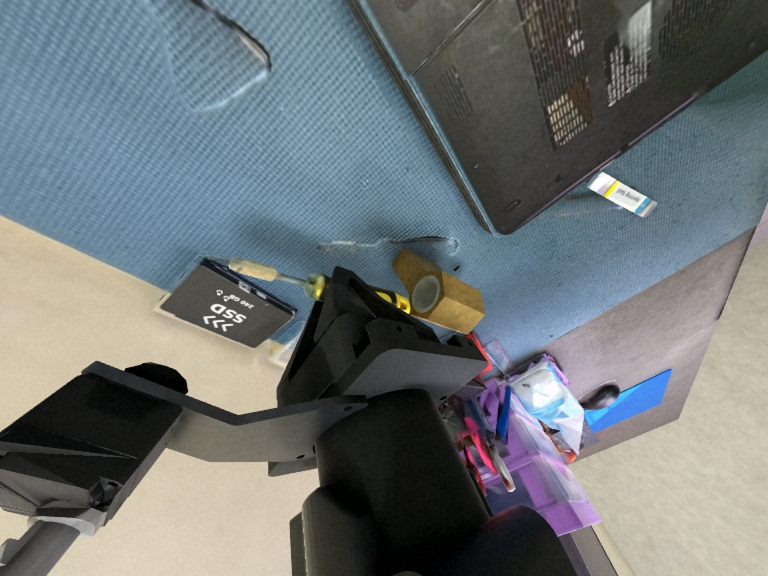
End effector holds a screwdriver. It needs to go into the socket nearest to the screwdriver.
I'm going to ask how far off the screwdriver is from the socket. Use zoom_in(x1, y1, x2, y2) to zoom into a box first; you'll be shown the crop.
zoom_in(350, 230, 510, 390)
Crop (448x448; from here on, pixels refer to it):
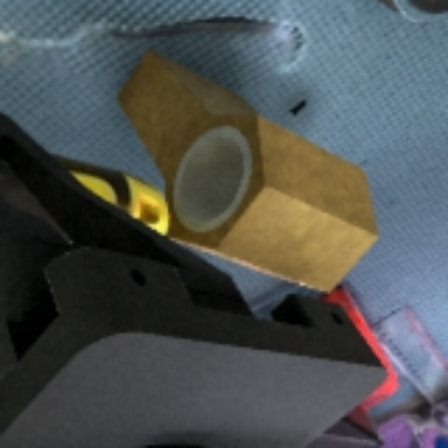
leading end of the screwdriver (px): (155, 222)
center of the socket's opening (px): (210, 178)
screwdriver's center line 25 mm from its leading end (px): (92, 206)
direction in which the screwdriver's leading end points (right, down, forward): [0.78, 0.23, 0.58]
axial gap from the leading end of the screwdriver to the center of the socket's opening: 2.8 mm
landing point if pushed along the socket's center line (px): (162, 225)
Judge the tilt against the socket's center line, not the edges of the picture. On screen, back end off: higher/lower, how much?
Lower, 4°
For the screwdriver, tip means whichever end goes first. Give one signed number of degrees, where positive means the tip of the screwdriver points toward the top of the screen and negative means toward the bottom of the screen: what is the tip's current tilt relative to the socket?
4
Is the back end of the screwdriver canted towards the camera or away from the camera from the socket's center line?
towards
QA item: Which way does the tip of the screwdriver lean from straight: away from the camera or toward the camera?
The tip leans 6° away from the camera.
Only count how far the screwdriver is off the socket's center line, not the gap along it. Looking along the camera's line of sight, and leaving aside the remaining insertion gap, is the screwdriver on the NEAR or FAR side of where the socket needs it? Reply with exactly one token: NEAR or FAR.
FAR
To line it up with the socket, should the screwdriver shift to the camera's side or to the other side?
the camera's side
